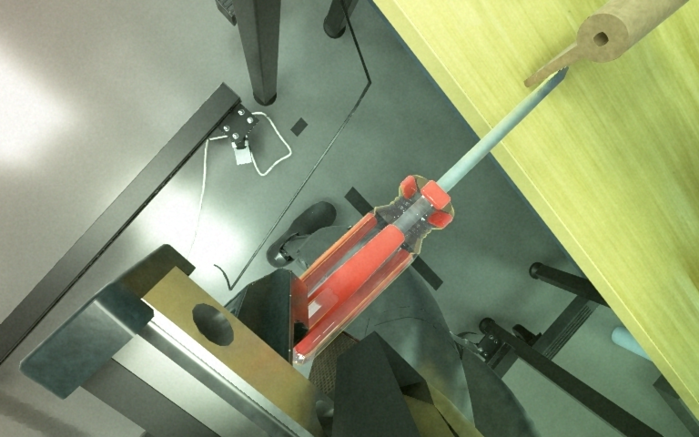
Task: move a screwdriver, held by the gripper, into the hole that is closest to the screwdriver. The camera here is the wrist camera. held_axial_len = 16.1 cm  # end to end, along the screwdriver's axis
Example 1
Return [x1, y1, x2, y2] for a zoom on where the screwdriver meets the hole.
[520, 0, 640, 120]
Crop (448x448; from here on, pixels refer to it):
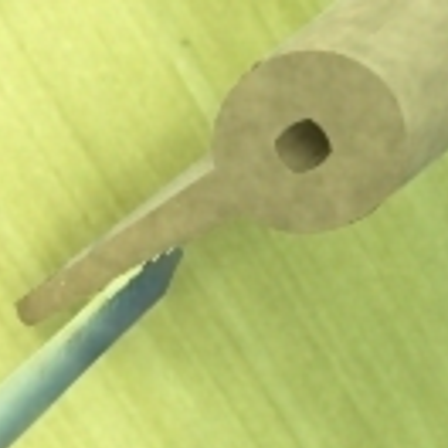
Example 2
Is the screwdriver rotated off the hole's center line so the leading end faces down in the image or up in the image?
Up
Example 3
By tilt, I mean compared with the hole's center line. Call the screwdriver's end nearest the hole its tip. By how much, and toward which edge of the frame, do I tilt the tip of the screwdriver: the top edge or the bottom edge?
5° toward the bottom edge
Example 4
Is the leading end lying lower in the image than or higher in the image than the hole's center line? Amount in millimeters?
Lower, 0.5 mm
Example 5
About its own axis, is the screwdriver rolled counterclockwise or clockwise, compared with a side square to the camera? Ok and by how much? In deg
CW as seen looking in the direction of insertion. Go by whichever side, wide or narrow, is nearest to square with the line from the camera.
Clockwise, 18°
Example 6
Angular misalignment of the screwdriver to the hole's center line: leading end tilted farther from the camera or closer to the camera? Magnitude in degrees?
Farther, 1°
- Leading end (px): [176, 251]
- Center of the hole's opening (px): [302, 146]
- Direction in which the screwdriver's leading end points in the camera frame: [0.73, -0.67, 0.12]
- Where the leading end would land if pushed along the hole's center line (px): [306, 149]
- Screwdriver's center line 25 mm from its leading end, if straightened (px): [14, 379]
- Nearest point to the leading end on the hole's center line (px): [173, 248]
